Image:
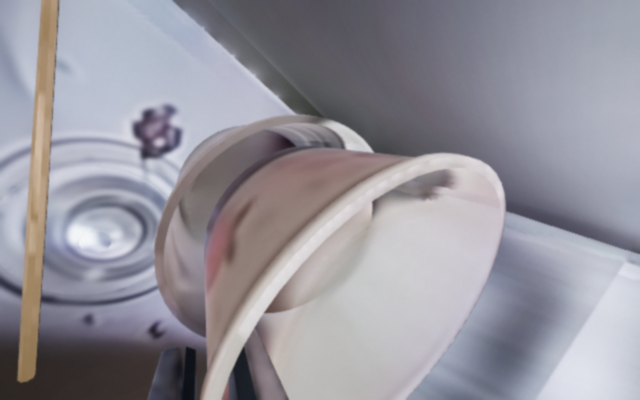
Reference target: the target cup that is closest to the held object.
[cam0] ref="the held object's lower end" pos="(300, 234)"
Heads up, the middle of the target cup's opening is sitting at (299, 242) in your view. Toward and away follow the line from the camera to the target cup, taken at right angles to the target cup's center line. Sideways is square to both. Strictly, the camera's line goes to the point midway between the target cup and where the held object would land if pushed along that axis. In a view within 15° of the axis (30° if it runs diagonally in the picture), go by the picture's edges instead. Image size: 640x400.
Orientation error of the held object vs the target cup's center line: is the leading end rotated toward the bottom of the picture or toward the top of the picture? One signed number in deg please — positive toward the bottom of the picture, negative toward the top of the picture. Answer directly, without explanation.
-1
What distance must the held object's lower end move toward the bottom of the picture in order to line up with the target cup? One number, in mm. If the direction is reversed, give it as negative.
3.4
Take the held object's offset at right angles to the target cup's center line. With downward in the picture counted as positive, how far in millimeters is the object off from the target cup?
-3.4 mm
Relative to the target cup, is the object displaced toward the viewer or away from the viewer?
Toward the viewer
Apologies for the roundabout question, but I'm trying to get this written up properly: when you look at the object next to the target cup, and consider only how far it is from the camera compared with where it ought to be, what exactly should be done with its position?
Move it farther from the camera
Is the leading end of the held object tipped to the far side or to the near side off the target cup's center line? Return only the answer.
Near side
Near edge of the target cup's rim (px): (213, 158)
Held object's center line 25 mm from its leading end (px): (326, 261)
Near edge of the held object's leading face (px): (240, 173)
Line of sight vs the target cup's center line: 42 degrees
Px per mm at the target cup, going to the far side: 1.4
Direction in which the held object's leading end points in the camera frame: [-0.53, -0.37, 0.76]
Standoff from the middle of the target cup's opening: 2.8 mm
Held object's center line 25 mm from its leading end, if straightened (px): (326, 260)
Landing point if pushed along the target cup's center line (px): (297, 231)
